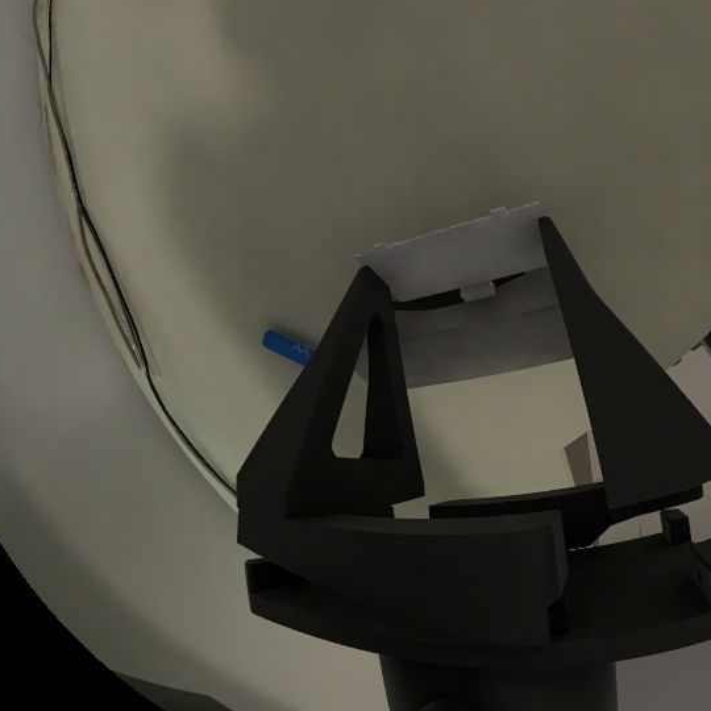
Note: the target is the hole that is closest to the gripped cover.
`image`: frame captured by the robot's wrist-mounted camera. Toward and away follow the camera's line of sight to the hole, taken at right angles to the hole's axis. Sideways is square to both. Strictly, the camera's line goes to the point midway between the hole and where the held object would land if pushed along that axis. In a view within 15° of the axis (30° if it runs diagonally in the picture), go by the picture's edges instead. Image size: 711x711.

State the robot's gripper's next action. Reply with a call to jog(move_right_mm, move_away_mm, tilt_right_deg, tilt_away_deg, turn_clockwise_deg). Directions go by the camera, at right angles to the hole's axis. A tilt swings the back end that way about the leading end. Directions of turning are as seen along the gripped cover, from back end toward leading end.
jog(-12.0, 12.3, 5, 10, 0)
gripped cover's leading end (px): (480, 292)
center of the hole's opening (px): (444, 296)
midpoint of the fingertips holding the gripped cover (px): (455, 251)
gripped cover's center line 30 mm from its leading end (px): (447, 245)
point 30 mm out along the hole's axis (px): (410, 240)
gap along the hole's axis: 4 mm
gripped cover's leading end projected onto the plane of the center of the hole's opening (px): (484, 300)
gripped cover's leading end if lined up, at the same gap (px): (440, 289)
